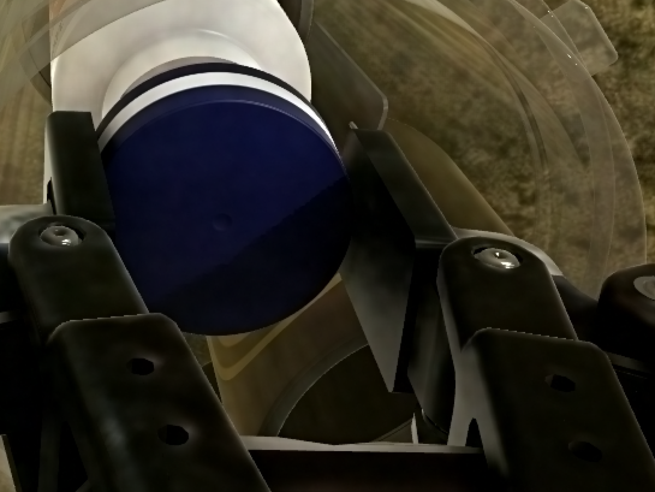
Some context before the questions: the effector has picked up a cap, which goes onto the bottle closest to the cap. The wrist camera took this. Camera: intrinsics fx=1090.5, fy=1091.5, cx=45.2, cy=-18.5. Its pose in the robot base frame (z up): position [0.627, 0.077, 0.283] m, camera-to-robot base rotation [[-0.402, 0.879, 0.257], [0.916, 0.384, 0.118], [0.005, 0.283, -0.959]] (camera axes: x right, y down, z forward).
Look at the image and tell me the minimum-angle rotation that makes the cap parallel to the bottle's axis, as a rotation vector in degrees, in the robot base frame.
[0, 0, 0]

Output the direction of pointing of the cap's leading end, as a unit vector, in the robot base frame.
[-0.01, 0.01, -1.00]

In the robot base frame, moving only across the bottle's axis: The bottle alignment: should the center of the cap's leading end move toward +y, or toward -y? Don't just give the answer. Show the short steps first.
Move to the right ≈ 0.0 mm, along [-0.67, 0.74, 0.00]
Move further from the camera ≈ 1.7 mm, along [0.74, 0.67, 0.00]
y: 0.0 × 0.74 + 1.7 × 0.67 = 1.1 mm
Answer: +y

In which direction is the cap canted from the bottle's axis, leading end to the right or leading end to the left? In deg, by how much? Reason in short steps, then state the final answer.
Leading end at (209, 180)
10 mm back along its center line: (218, 211)
If it were straight, that would be at (219, 210)
The difference has a component of 0.6 px to the left
At about 6.73 px/mm, that's 0.6 / 6.73 = 0.1 mm
Its rear end leans asin(0.1 / 10) = 1° that way, so its leading end points to the right
Answer: 1° right

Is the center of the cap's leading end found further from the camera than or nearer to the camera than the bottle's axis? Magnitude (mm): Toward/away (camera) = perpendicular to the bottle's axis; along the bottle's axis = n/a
1.7 mm nearer

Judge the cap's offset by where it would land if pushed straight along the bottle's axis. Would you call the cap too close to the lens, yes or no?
Yes
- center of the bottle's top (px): (196, 141)
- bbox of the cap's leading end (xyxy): [82, 61, 336, 291]
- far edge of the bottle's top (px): (221, 219)
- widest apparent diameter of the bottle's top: 182 px
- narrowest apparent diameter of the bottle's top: 165 px
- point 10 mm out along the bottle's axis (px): (204, 167)
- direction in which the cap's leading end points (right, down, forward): [0.00, -0.29, 0.96]
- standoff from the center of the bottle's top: 17.9 mm
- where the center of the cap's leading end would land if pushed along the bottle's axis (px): (193, 133)
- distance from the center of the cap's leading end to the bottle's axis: 1.7 mm
